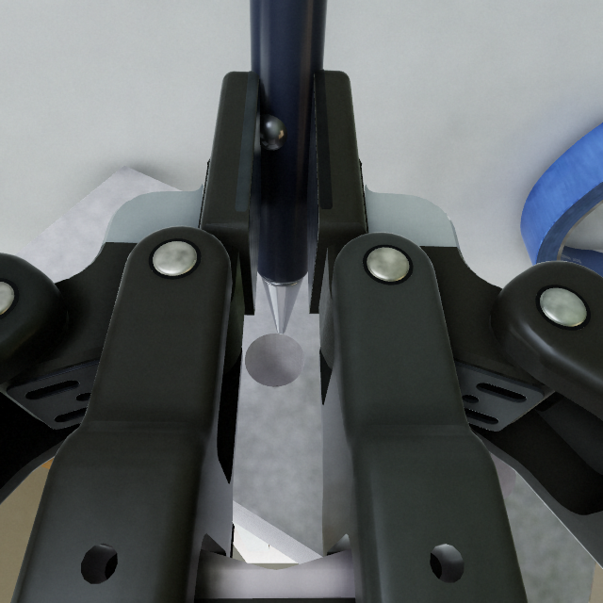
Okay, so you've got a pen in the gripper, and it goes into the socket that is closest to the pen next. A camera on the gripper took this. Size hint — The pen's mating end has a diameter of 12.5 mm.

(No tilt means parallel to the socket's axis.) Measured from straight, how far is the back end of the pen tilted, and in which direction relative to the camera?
16°, away from the camera
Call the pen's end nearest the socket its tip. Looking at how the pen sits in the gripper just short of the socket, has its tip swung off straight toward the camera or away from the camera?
Its tip has swung 16° toward the camera.
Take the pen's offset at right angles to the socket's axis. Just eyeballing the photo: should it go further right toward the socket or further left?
It should go further left.
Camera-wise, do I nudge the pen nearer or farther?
farther
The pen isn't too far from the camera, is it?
No, it isn't.
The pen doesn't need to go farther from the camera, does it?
Yes, it does.
